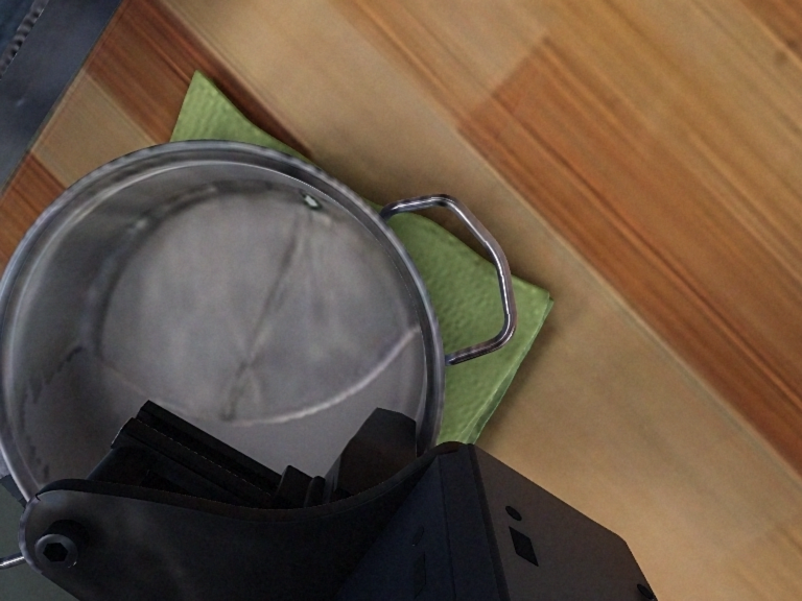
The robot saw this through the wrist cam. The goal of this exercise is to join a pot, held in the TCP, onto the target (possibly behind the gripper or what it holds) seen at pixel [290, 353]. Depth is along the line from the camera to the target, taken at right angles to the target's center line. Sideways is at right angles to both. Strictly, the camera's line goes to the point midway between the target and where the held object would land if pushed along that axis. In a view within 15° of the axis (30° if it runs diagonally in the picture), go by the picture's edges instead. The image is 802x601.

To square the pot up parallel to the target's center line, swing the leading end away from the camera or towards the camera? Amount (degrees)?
Towards, 14°
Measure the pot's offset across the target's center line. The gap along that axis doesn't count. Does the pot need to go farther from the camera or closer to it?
Closer to the camera, by 1.8 mm.
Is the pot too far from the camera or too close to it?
Too far from the camera, by 1.8 mm.
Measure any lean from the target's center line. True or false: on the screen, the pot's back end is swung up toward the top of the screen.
True
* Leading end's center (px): (251, 356)
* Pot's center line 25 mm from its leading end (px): (216, 374)
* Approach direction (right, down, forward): [0.26, -0.22, 0.94]
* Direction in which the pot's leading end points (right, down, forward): [0.08, -0.07, 0.99]
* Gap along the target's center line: 13.2 mm
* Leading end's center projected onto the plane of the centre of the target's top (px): (274, 341)
